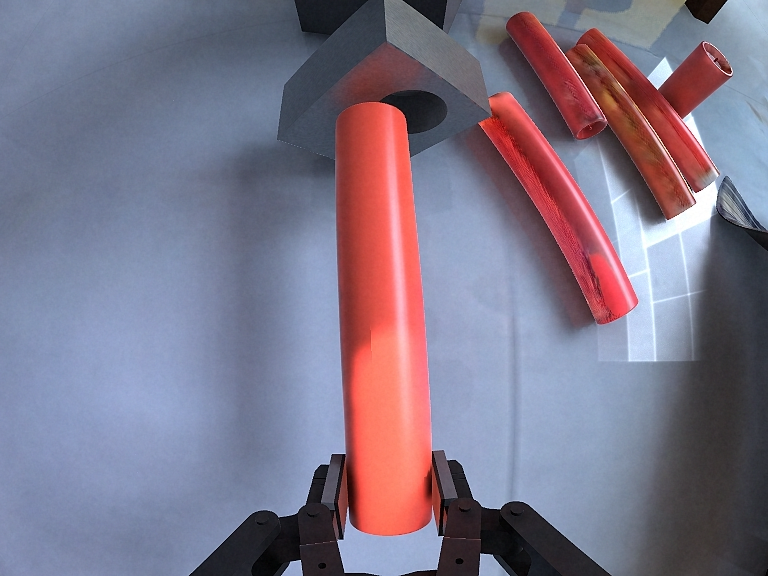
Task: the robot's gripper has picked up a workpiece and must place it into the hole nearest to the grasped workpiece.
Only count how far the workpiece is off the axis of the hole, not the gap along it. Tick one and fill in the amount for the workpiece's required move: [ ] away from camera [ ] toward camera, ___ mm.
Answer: Away from camera, 8.9 mm
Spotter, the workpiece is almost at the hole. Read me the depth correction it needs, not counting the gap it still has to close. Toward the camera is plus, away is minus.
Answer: -8.9 mm
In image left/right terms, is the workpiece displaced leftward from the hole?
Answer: Yes
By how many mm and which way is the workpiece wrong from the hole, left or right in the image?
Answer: 22.4 mm left
